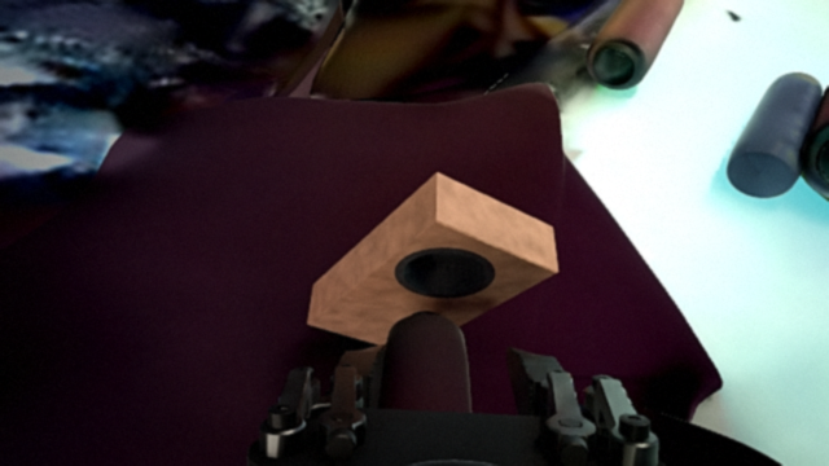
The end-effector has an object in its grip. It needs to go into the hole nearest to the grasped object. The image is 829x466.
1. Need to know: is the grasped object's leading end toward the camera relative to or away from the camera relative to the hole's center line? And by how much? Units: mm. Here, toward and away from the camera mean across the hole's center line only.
21.5 mm away
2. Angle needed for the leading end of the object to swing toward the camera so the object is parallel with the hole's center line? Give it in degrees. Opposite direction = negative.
18
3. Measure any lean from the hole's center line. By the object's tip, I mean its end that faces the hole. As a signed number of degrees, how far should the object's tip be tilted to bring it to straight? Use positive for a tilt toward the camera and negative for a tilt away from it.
+18°
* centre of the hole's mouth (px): (444, 274)
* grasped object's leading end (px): (426, 324)
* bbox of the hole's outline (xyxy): [403, 252, 486, 294]
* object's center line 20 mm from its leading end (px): (425, 361)
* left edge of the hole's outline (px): (402, 273)
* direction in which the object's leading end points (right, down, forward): [0.04, -0.62, 0.79]
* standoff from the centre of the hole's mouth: 12.5 mm
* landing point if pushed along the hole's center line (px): (427, 298)
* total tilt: 18°
